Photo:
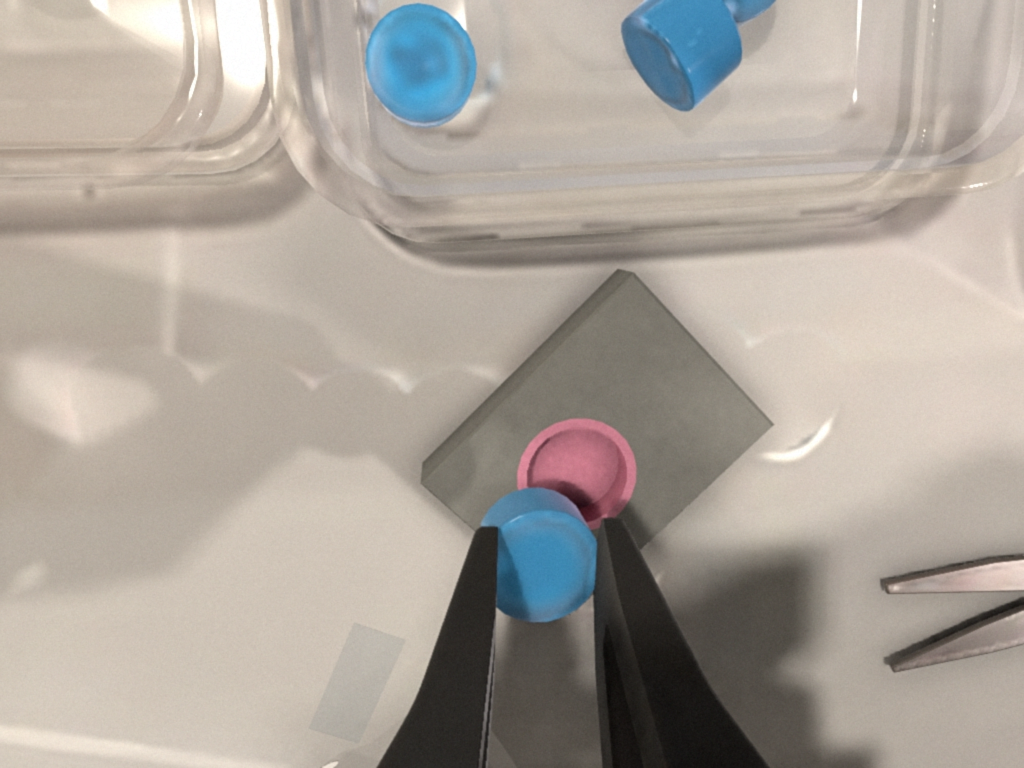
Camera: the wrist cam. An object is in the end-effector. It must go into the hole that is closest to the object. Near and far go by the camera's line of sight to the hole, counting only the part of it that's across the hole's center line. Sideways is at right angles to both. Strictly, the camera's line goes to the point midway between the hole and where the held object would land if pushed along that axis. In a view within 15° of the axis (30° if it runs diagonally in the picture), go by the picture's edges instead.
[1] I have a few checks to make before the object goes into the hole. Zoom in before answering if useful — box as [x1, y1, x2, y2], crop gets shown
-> [350, 350, 730, 730]
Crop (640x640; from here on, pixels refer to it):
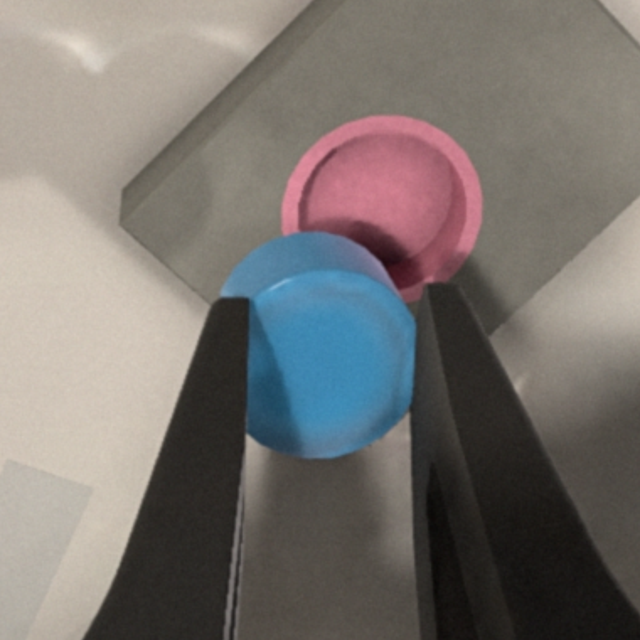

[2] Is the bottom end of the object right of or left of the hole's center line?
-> left

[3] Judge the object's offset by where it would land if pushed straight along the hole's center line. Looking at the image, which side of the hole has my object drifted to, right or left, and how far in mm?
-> Left, 12 mm

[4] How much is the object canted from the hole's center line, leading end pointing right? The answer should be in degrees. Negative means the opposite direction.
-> -1

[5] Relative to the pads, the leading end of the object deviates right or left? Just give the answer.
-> left

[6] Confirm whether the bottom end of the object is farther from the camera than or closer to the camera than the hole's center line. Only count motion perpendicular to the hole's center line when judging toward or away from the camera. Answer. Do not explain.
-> farther

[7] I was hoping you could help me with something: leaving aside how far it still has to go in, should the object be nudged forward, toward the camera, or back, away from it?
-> forward
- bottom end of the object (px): (306, 315)
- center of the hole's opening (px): (382, 213)
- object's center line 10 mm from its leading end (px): (320, 360)
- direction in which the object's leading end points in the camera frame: [-0.11, -0.21, 0.97]
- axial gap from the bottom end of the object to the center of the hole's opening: 15 mm
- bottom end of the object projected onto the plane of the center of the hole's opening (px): (289, 259)
